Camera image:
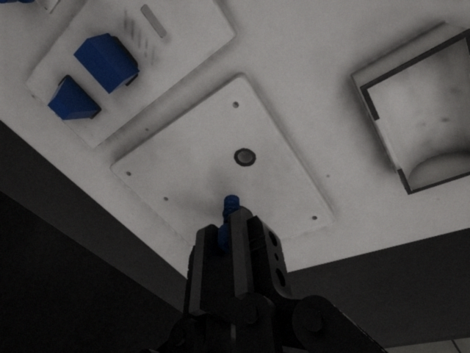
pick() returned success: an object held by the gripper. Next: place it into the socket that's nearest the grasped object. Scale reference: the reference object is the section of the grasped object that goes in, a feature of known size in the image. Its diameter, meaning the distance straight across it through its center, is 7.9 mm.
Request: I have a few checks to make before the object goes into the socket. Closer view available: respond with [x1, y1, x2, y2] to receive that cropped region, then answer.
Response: [190, 130, 300, 240]
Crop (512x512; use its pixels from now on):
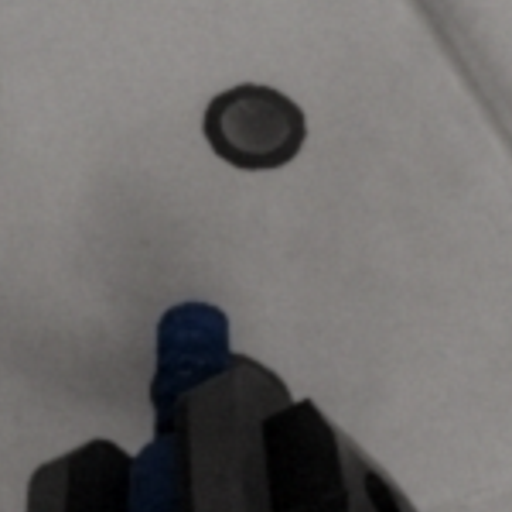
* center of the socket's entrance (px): [254, 128]
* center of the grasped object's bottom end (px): [193, 324]
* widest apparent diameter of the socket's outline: 70 px
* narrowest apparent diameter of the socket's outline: 59 px
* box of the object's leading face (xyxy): [157, 298, 228, 349]
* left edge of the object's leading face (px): [157, 320]
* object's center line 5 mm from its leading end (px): [193, 357]
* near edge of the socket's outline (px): [262, 99]
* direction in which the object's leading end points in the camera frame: [-0.01, -0.64, 0.77]
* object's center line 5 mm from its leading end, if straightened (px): [184, 355]
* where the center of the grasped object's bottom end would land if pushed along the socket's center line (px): [233, 175]
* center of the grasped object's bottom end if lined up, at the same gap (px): [215, 274]
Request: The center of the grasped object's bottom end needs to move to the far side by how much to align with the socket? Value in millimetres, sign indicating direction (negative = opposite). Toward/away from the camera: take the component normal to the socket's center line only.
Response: -7.8
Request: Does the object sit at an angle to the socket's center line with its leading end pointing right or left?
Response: left
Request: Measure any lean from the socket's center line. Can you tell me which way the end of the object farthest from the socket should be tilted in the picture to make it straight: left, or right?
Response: Left
